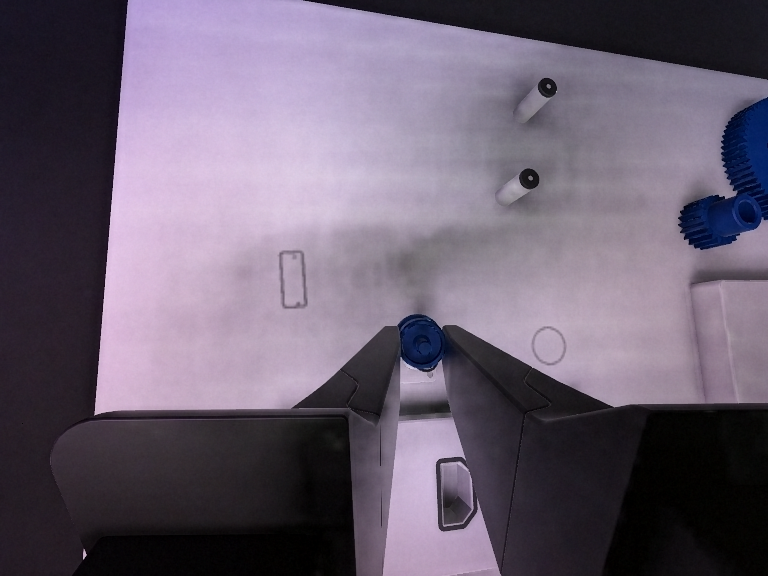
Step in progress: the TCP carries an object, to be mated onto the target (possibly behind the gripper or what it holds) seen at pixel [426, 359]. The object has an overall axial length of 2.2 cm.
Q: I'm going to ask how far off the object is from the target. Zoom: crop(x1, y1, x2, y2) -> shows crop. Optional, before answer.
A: crop(340, 270, 470, 400)
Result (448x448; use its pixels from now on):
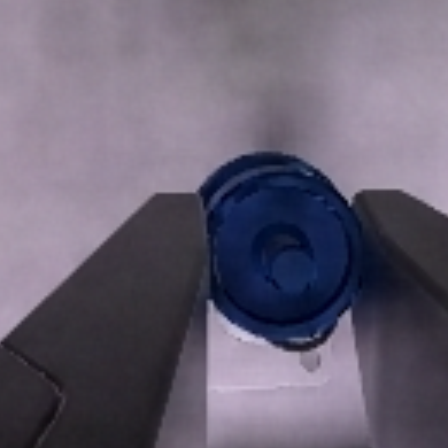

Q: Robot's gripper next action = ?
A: Swing the object's back end 8.7° up in the image and 12.0° away from the camera, pivoting on its leading end. Move the object 7 mm down in the image and 5 mm away from the camera. Then slide it straight on.
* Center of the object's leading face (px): x=266, y=232
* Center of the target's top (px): x=299, y=307
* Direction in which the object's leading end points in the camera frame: [0.00, 0.00, 1.00]
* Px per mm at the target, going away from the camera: 10.2
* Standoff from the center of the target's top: 4 mm
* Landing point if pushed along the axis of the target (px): x=254, y=232
